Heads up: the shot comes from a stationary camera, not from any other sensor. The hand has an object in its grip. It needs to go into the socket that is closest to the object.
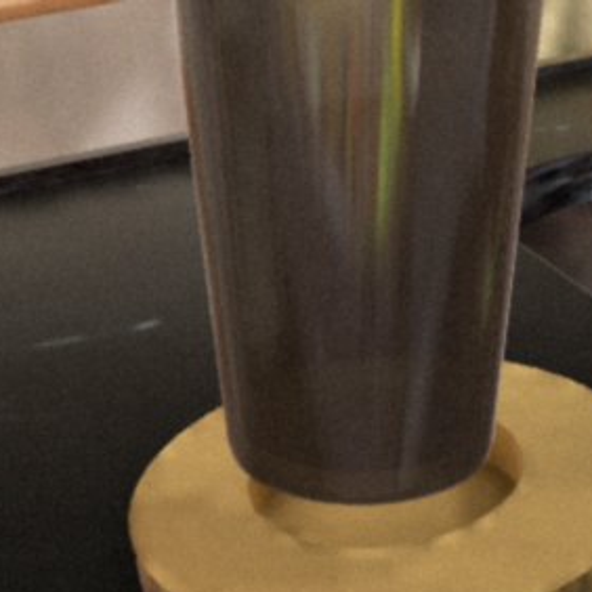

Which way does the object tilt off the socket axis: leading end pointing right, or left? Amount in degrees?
7° left
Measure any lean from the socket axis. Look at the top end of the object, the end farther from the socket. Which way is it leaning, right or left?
Right
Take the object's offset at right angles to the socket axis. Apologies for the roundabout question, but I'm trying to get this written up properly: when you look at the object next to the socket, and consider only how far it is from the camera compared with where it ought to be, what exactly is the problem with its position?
It's too far from the camera
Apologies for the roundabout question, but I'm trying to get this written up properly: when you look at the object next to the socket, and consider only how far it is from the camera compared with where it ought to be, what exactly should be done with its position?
Move it closer to the camera
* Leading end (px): [359, 442]
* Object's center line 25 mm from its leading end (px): [359, 324]
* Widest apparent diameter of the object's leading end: 258 px
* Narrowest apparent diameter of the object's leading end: 123 px
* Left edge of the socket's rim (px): [247, 485]
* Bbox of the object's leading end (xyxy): [231, 387, 489, 510]
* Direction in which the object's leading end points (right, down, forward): [0.02, 0.92, 0.39]
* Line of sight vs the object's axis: 62°
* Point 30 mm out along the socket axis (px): [365, 327]
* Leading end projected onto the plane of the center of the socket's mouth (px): [362, 460]
